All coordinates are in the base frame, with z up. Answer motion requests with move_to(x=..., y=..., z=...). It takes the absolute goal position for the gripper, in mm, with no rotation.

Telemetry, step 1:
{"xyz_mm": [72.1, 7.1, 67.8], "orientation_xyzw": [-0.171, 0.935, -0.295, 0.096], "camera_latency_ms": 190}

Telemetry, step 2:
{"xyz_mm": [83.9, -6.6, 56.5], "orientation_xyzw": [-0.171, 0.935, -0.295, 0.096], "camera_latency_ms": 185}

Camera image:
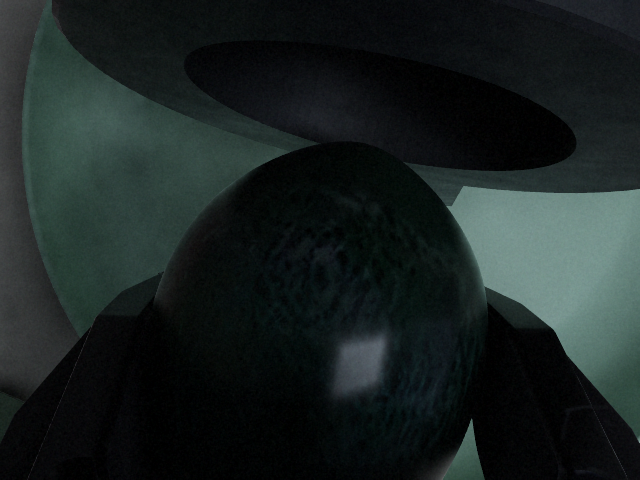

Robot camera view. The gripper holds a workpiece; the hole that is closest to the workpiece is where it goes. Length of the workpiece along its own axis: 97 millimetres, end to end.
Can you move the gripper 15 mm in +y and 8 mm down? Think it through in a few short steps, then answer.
Now at [83.9, -6.6, 56.5]
Move by [0.0, 15.0, -8.0]
x: 83.9 + 0.0 = 83.9
y: -6.6 + 15.0 = 8.4
z: 56.5 - 8.0 = 48.5
So: move_to(x=83.9, y=8.4, z=48.5)

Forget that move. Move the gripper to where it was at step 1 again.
move_to(x=72.1, y=7.1, z=67.8)
